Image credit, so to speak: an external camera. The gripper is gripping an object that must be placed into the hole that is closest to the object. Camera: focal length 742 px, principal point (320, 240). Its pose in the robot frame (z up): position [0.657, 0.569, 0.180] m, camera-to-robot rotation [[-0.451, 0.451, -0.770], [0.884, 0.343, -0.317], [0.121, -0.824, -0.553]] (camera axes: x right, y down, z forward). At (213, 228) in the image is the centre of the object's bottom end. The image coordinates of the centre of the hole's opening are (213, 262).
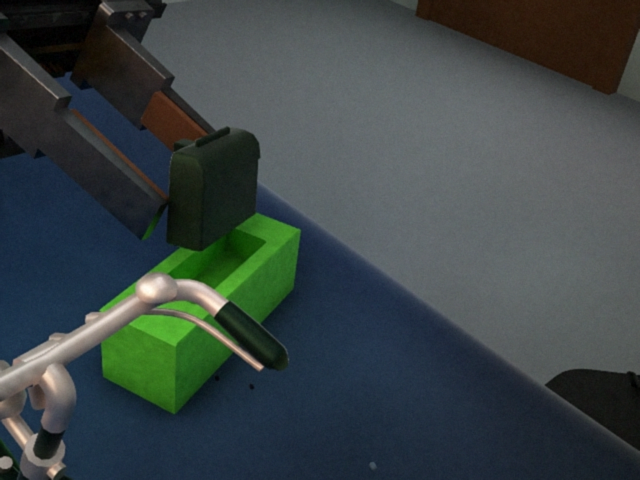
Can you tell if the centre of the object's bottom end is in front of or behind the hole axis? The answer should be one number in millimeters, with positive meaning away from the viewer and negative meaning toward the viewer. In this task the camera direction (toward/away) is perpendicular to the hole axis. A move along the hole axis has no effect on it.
+4.3

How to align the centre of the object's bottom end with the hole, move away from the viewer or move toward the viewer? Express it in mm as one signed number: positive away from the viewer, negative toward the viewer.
-4.3

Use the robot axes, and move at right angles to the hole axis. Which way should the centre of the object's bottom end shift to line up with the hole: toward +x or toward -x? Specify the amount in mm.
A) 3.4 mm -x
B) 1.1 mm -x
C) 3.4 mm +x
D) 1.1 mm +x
C
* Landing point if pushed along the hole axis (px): (212, 255)
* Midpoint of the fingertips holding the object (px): (199, 199)

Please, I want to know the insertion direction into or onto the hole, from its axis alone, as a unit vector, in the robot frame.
[0.00, 0.00, -1.00]

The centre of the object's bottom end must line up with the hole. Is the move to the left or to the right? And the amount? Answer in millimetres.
Right, 0.5 mm

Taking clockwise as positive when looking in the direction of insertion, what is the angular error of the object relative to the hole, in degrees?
-5°

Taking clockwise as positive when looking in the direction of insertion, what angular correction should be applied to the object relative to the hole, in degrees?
5°

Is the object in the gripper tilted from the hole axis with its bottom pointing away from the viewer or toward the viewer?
Toward
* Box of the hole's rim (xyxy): [151, 225, 267, 305]

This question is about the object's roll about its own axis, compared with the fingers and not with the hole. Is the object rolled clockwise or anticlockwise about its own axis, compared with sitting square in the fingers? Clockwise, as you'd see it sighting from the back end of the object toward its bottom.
Anticlockwise
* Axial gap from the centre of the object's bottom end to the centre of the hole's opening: 11.7 mm
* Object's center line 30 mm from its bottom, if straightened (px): (217, 152)
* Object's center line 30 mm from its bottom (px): (219, 146)
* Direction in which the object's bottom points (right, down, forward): [-0.12, 0.91, 0.40]

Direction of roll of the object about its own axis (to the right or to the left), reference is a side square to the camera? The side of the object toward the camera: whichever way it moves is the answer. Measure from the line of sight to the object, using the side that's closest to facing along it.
Left

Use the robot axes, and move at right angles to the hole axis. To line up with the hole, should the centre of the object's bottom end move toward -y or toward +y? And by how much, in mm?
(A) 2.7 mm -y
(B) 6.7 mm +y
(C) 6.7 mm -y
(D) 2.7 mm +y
D
